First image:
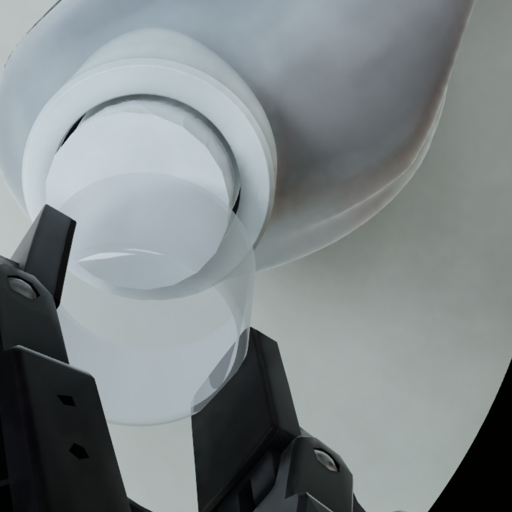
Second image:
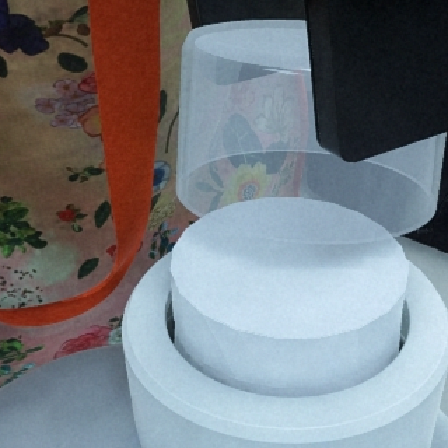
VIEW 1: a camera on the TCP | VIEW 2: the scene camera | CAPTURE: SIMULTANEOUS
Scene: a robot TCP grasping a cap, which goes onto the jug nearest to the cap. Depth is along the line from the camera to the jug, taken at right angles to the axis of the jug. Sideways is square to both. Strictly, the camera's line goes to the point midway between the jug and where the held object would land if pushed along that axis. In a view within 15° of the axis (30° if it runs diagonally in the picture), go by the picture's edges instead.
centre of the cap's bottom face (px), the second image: (306, 191)
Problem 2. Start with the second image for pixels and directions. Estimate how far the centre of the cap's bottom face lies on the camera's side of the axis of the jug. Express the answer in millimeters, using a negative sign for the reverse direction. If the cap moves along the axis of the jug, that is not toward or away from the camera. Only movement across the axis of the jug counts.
-12.1
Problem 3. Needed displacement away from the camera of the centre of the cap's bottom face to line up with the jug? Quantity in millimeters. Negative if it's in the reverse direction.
-12.1
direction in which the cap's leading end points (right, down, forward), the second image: [-0.06, 0.91, 0.40]
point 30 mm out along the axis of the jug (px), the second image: (298, 90)
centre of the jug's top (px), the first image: (135, 204)
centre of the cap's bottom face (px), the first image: (147, 267)
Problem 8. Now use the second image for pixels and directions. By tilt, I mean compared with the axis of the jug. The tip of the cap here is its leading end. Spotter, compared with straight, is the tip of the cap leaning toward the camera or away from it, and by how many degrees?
Toward the camera, 11°
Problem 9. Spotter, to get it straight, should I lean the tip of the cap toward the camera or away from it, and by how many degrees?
Away from the camera, 11°
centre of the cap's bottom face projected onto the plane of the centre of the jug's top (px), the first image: (152, 256)
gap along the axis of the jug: 5.8 mm
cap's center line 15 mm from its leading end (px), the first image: (138, 308)
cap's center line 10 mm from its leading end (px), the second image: (310, 136)
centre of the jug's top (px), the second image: (289, 256)
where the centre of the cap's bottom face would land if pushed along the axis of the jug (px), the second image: (304, 218)
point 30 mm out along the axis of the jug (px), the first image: (103, 258)
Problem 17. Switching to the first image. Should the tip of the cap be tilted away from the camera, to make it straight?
Yes
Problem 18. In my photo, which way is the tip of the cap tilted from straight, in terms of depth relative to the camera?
Toward the camera
